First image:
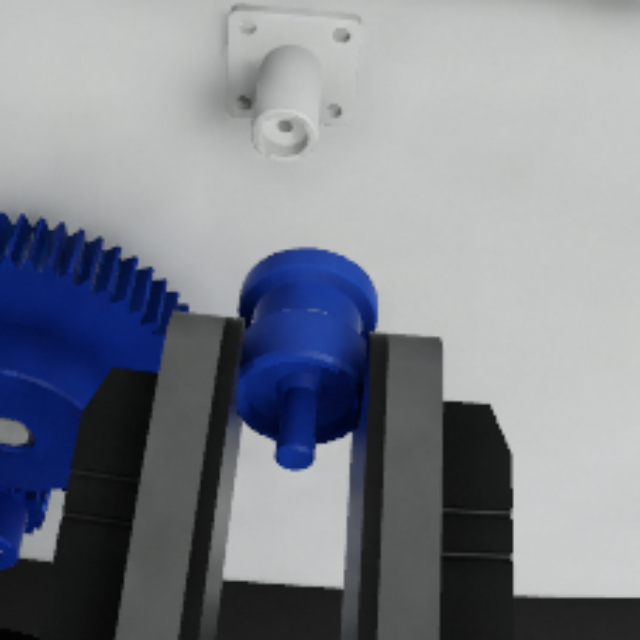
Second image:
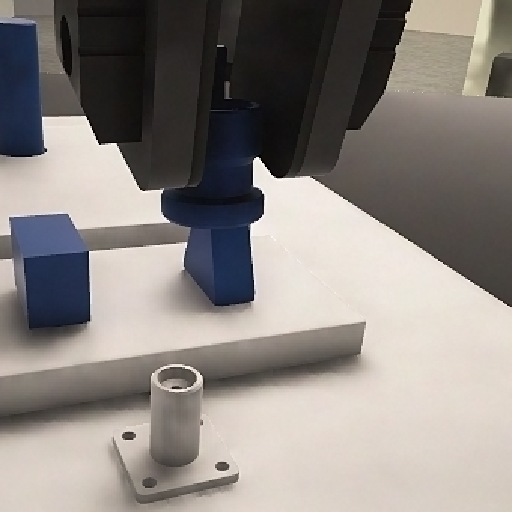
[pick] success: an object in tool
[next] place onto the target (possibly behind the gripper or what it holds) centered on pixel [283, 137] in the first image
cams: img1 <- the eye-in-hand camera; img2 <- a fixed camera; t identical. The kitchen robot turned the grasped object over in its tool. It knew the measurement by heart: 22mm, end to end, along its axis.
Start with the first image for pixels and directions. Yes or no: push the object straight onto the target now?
No. Tilt the object's rear end 5 degrees further from the camera, pivoting on its leading end. Shift the object 4.4 mm to the left. Then guide it straight on.
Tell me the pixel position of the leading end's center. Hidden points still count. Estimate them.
(309, 298)
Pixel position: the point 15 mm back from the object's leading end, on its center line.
(299, 400)
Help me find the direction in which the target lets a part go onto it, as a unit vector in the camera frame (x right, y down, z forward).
[0.00, -0.67, 0.75]
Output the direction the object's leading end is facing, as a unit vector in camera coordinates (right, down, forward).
[0.02, -0.60, 0.80]
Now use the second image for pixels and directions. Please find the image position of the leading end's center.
(212, 214)
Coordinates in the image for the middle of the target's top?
(176, 377)
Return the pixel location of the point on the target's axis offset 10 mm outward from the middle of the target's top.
(178, 322)
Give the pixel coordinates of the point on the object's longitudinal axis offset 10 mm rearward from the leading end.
(212, 143)
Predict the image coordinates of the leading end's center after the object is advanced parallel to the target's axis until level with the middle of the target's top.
(203, 373)
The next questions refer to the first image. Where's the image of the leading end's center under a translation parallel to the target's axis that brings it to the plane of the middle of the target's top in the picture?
(319, 141)
